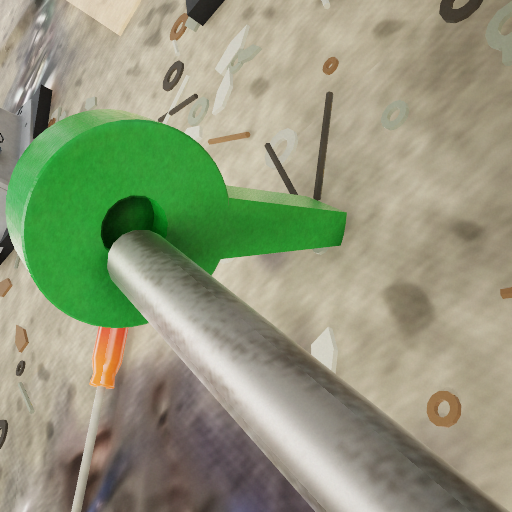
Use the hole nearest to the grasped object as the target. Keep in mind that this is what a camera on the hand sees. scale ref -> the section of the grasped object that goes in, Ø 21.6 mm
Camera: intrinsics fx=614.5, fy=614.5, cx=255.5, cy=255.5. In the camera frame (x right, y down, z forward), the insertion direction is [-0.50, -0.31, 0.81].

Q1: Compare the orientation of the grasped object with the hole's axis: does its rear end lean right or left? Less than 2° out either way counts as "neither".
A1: neither
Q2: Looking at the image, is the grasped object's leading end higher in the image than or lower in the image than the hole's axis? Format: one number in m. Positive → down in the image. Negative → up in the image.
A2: 0.0099
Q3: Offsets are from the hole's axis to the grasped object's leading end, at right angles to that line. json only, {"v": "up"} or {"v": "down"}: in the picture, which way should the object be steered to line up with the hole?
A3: {"v": "up"}
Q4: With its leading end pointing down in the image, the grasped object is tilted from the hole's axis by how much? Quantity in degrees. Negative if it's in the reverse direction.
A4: -1.1
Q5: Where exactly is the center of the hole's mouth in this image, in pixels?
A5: [135, 229]
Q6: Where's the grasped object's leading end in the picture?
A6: [136, 258]
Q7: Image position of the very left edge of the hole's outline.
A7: [100, 234]
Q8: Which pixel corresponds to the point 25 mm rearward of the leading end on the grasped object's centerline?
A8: [164, 285]
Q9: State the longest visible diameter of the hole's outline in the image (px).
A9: 70
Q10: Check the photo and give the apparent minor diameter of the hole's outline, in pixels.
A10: 63
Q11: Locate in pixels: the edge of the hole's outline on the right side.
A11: [167, 223]
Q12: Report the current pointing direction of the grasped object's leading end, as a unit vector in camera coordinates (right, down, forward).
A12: [-0.50, -0.32, 0.80]
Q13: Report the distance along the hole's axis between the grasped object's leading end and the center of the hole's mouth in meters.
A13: 0.0008 m
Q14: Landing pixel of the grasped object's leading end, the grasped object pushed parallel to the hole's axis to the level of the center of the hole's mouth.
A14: [135, 257]
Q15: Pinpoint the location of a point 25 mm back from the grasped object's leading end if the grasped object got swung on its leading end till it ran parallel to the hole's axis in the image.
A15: [164, 283]
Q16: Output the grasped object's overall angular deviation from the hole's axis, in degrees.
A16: 1.2
